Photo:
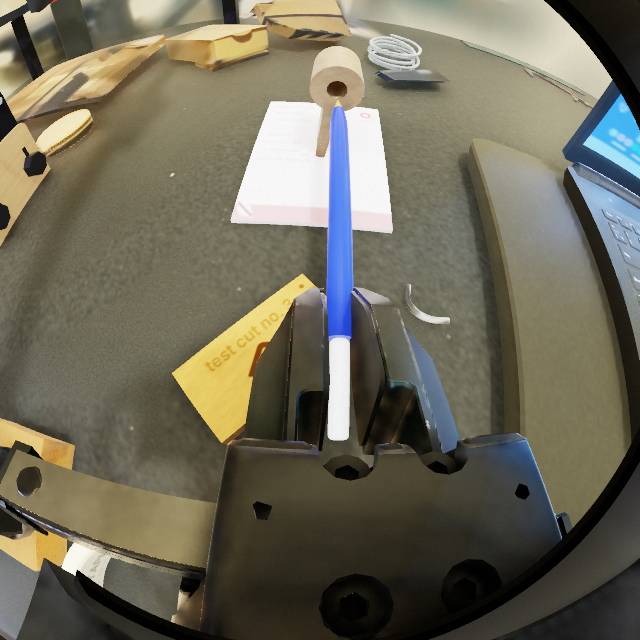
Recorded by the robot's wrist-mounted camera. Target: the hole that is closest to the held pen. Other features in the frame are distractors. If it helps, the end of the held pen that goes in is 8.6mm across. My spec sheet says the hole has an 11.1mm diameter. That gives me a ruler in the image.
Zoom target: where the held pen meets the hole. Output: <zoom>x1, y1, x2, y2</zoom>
<zoom>300, 50, 400, 150</zoom>
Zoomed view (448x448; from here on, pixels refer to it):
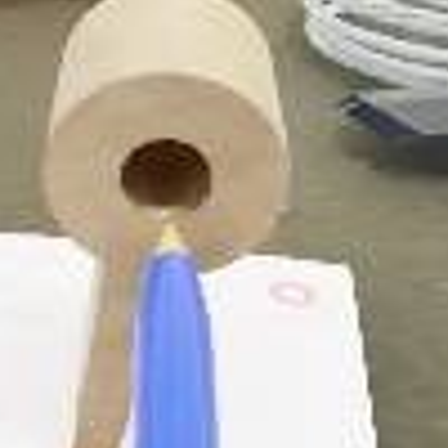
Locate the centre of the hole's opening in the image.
(166,178)
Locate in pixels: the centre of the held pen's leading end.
(169,226)
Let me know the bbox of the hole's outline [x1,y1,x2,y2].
[119, 138, 213, 218]
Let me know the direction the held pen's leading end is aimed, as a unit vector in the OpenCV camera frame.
[0.03, -0.94, 0.34]
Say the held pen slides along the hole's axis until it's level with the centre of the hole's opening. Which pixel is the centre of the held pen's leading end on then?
(169,225)
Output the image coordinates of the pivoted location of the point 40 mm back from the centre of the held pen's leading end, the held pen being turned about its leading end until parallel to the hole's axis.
(168,386)
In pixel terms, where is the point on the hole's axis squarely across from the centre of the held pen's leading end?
(166,179)
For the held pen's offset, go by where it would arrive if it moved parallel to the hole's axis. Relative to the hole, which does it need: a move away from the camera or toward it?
toward
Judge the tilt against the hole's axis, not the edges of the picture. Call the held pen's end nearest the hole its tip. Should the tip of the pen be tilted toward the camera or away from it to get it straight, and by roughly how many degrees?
Away from the camera, 6°
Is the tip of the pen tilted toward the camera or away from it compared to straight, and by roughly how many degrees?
Toward the camera, 6°
